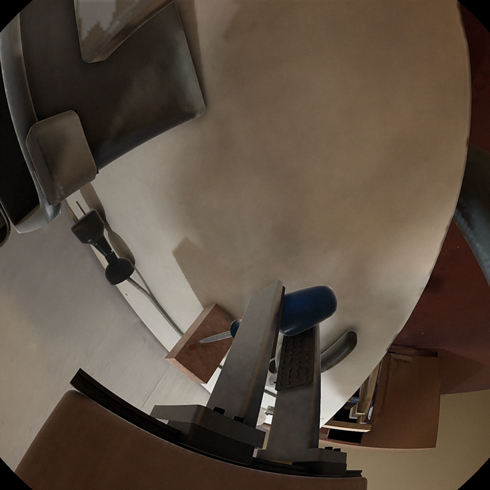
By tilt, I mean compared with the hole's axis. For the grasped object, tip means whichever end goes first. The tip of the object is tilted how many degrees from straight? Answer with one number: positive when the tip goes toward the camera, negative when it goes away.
+2°
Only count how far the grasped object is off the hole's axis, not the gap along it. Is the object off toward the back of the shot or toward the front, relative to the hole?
Toward the back
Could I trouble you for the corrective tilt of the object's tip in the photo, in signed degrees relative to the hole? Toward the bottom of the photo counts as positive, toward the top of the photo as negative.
-2°
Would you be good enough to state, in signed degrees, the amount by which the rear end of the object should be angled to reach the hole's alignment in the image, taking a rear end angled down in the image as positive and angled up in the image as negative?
+2°
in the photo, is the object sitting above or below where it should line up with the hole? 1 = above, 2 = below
1
